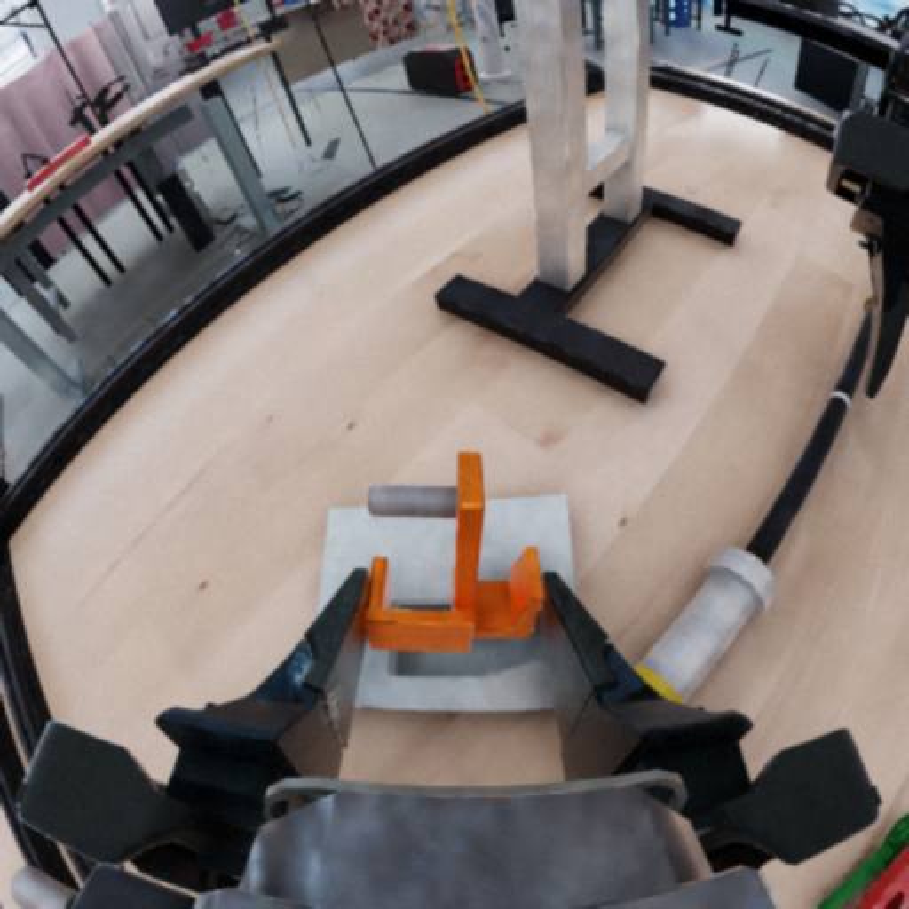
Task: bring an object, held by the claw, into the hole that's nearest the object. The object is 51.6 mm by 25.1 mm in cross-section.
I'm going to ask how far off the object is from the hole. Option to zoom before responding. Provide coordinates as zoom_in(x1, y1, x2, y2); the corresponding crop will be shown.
zoom_in(290, 410, 650, 770)
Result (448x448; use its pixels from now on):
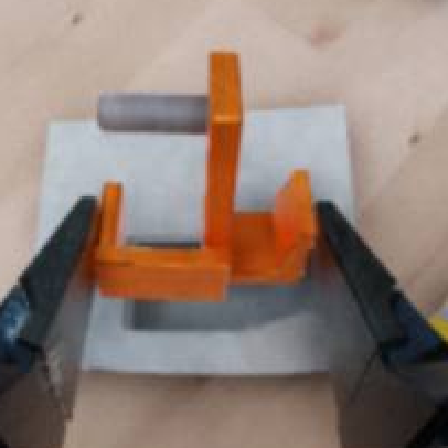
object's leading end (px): [202, 260]
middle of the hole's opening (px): [218, 281]
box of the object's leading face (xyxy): [100, 219, 300, 301]
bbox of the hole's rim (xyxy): [121, 228, 318, 331]
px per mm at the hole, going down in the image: 3.5
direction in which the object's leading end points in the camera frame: [-0.03, 0.78, 0.63]
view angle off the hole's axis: 11°
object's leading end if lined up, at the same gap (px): [212, 277]
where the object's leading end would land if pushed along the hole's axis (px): [208, 266]
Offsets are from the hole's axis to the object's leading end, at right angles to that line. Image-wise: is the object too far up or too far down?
Too far up
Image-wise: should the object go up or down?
Down
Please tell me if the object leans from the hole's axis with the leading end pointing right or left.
left
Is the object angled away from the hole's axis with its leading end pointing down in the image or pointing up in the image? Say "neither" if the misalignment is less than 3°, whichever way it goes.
down
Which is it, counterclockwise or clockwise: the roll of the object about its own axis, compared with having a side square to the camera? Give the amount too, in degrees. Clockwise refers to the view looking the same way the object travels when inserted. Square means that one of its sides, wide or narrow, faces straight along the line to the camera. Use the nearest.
2° counterclockwise
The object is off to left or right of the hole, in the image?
Left
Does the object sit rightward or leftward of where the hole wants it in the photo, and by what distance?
Leftward, 3 mm
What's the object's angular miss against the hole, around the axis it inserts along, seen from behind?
2 degrees counterclockwise
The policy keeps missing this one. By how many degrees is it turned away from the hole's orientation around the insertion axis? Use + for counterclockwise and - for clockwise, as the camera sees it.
2°
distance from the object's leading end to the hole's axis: 5 mm
